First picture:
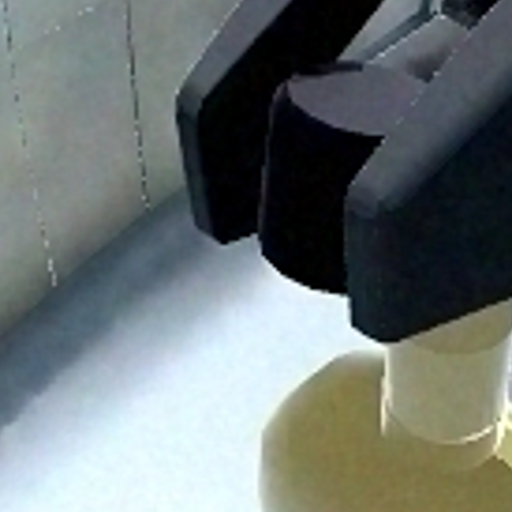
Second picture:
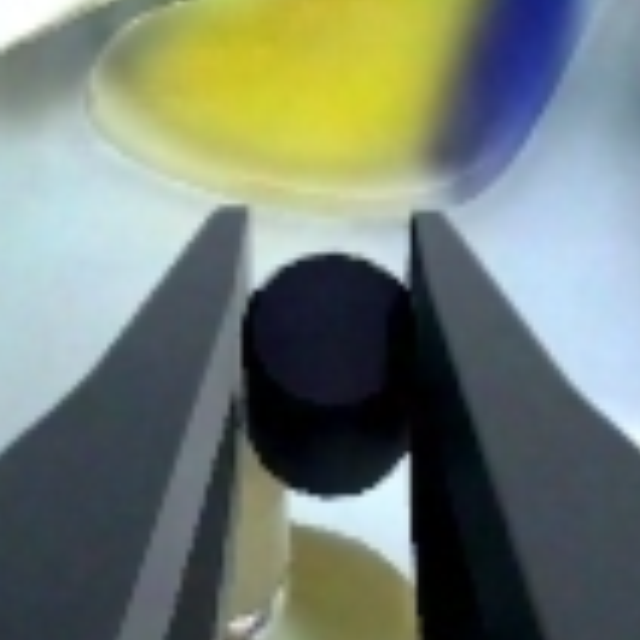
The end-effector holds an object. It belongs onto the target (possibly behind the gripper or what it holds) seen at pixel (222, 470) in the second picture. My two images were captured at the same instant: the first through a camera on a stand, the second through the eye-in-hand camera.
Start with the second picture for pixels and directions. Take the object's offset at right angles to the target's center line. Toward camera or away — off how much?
3.0 mm away from the camera.
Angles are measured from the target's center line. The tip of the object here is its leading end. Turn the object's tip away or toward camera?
toward
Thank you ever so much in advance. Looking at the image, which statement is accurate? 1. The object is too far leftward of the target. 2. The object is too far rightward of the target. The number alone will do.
2
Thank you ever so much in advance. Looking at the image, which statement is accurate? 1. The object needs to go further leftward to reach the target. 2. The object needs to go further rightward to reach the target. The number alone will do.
1
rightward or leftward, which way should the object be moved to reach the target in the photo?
leftward
